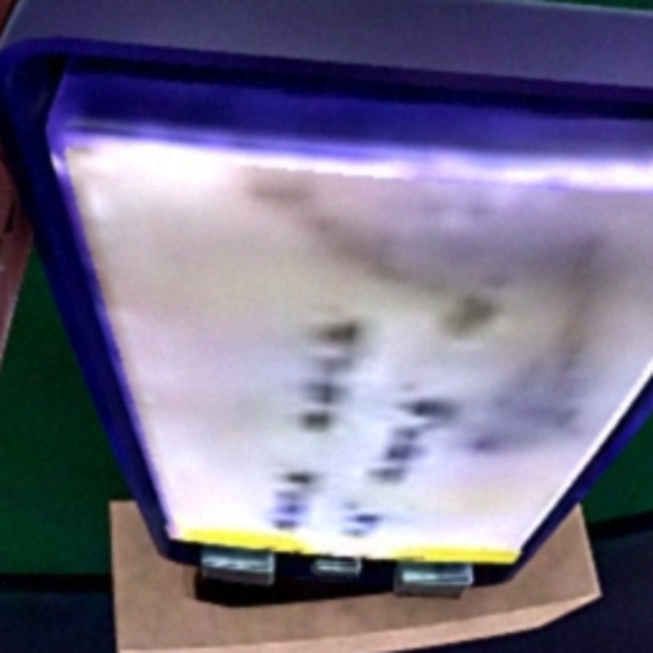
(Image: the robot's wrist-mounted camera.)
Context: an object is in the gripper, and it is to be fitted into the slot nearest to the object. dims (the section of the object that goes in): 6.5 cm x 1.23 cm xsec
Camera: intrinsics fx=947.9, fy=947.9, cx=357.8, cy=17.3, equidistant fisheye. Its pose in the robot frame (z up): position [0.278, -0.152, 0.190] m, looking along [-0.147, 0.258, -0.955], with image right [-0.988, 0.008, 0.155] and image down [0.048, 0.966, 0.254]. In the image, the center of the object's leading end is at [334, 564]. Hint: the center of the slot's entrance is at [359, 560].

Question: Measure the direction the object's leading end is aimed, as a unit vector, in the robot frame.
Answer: [0.00, 0.89, -0.47]
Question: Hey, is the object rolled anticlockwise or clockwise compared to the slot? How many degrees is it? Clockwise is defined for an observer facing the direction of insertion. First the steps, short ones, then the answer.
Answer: Across its leading end, its midline runs from [181, 548] to [487, 571]
Matched to the slot, that would run from [180, 575] to [484, 544]
So it's rolled about 11° clockwise
Answer: clockwise, 11°
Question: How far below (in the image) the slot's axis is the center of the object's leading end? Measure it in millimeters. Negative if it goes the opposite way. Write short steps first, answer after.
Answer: Leading end at [334, 564], slot at [359, 560]
Gap along the axis ≈ 0.4 mm
Pushed straight in, it lands at [334, 564]
Its miss has a component of 4.6 px toward the bottom of the picture
Scale that way ≈ 4.89 px/mm
Offset = 4.6 / 4.89 = 0.9 mm
Answer: +0.9
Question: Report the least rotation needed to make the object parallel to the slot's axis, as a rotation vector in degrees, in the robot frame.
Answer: [-4, 0, 0]
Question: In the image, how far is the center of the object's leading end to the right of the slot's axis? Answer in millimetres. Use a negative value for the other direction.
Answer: -4.7
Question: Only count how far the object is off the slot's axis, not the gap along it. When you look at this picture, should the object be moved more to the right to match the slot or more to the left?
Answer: right
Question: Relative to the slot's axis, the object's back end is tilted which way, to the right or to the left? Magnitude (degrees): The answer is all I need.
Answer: 0°
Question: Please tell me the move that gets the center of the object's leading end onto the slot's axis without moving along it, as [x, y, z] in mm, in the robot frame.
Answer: [-4.8, -0.2, -0.3]
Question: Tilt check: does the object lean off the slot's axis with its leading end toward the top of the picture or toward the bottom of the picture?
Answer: down
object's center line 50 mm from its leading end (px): [351, 480]
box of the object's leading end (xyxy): [177, 521, 487, 599]
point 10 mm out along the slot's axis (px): [363, 551]
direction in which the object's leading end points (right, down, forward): [-0.07, 0.74, 0.67]
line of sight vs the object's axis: 15°
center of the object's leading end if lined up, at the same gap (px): [359, 560]
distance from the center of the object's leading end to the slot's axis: 4.8 mm
